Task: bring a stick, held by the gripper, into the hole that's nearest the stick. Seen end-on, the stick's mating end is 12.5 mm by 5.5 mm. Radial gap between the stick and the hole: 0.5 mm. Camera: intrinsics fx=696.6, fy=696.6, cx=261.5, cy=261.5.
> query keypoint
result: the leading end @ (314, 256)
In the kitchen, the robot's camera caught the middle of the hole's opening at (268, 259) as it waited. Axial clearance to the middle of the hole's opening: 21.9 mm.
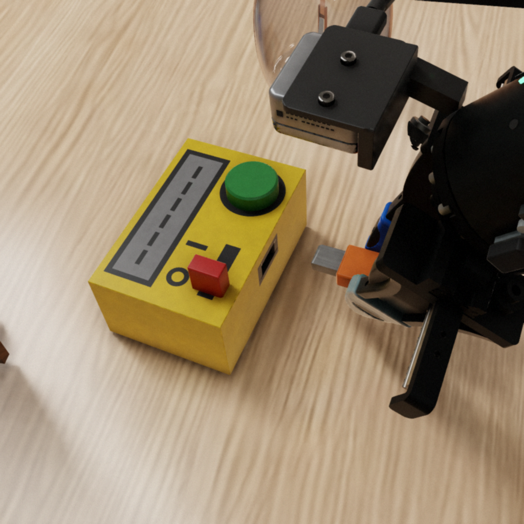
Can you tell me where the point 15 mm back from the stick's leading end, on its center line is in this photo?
(343, 264)
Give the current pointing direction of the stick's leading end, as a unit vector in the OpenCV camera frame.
[-0.92, -0.27, 0.29]
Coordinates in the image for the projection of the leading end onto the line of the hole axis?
(309, 272)
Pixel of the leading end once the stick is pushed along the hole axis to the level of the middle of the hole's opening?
(273, 243)
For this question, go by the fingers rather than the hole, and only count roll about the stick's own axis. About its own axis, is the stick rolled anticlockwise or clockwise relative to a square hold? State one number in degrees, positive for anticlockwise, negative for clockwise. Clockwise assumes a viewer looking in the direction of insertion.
-0.8
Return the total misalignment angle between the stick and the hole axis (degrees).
1.0
